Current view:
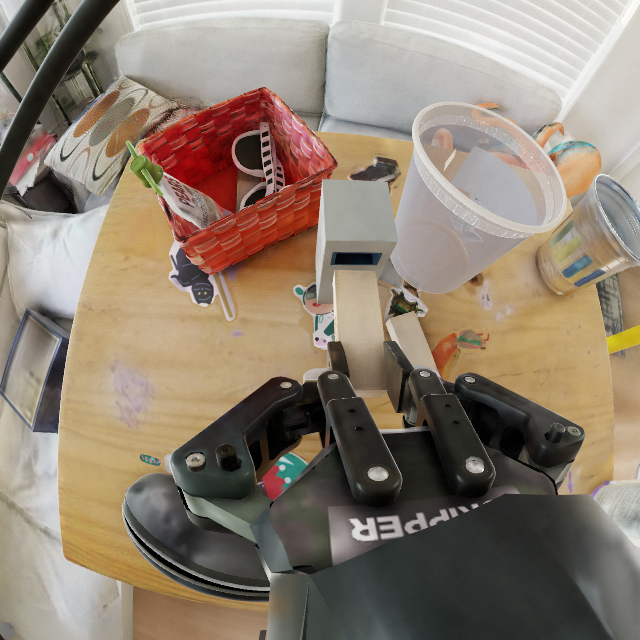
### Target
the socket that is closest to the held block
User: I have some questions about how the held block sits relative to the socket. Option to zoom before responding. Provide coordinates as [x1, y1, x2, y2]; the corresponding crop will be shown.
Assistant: [240, 230, 460, 450]
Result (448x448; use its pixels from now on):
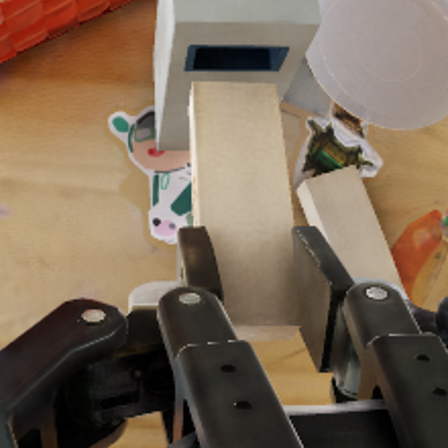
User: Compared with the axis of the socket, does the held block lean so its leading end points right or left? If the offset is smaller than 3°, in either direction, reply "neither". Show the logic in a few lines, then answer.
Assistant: Leading end at (231, 95)
50 mm back along its center line: (243, 246)
If it were straight, that would be at (243, 258)
The difference has a component of 1.6 px right
At about 3.67 px/mm, that's 1.6 / 3.67 = 0.4 mm
Its tail end leans asin(0.4 / 50) = 0° that way
So: neither
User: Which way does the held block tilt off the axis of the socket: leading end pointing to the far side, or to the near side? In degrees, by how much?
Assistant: far side, 13°
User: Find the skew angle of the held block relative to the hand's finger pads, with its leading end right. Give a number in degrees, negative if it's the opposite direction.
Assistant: 0
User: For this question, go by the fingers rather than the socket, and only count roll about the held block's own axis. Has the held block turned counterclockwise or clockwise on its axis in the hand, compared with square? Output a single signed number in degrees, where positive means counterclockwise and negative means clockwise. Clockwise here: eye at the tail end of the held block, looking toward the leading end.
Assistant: 0
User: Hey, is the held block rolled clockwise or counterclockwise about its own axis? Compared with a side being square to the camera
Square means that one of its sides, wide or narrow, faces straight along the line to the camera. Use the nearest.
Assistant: clockwise
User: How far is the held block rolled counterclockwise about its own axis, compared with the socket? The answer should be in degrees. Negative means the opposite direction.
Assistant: 0
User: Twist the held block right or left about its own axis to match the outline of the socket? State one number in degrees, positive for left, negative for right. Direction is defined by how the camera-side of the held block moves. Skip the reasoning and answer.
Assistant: 0
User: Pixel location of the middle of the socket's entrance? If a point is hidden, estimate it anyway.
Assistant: (235, 58)
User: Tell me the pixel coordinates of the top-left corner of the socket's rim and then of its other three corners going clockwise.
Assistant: (196, 47), (281, 48), (271, 69), (192, 69)
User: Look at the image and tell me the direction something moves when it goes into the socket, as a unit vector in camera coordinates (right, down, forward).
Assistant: [-0.03, -0.95, 0.30]
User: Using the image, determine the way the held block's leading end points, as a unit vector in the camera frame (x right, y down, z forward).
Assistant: [-0.01, -0.87, 0.50]
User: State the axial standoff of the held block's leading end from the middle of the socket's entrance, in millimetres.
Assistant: 12.3 mm
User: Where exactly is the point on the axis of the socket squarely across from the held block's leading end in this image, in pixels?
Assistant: (239, 94)
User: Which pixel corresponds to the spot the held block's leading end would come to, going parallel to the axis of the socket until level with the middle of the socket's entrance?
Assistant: (228, 59)
